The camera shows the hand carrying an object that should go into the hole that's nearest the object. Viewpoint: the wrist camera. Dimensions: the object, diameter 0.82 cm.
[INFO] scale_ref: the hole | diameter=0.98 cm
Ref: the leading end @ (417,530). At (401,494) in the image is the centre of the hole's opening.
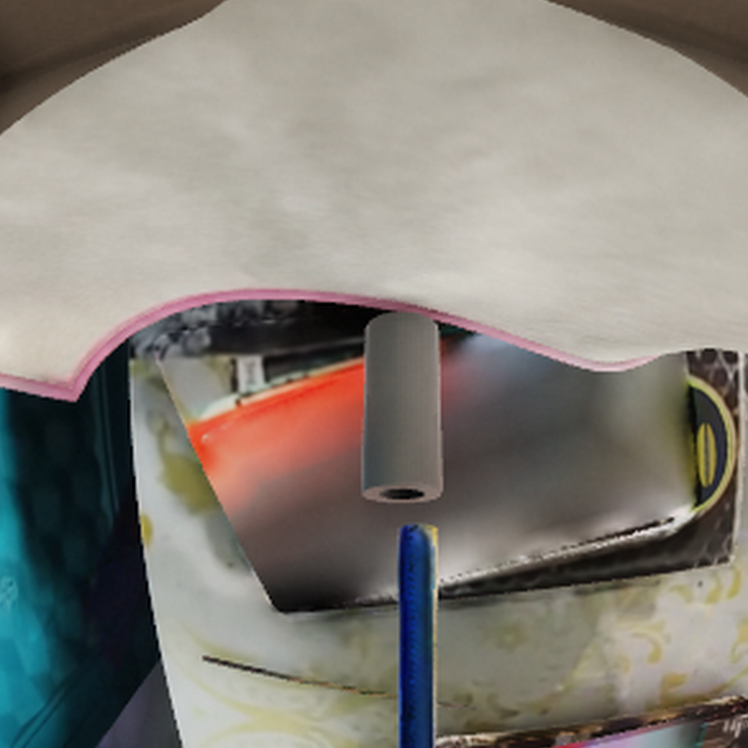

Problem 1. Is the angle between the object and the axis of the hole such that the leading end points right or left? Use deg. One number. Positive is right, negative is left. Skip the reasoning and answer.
0.6
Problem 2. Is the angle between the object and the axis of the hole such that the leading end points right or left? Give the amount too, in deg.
0.6 degrees right
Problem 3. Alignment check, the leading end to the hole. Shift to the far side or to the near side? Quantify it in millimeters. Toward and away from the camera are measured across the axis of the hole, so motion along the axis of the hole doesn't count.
Unclear from this view: probably between 4.0 mm to the near side and 6.0 mm to the far side. I'd look again from closer, or from another side.
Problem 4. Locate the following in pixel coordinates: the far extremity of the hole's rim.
(402,499)
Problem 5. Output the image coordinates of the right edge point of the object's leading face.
(437,530)
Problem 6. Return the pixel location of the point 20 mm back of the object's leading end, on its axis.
(417,625)
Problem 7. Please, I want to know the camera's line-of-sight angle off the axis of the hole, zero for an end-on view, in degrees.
76.6
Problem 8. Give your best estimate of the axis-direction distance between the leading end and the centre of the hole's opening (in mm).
7.8
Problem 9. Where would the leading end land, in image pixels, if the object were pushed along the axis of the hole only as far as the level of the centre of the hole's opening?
(417,494)
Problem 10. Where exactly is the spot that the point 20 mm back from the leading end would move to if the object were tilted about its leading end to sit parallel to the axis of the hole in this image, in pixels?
(418,626)
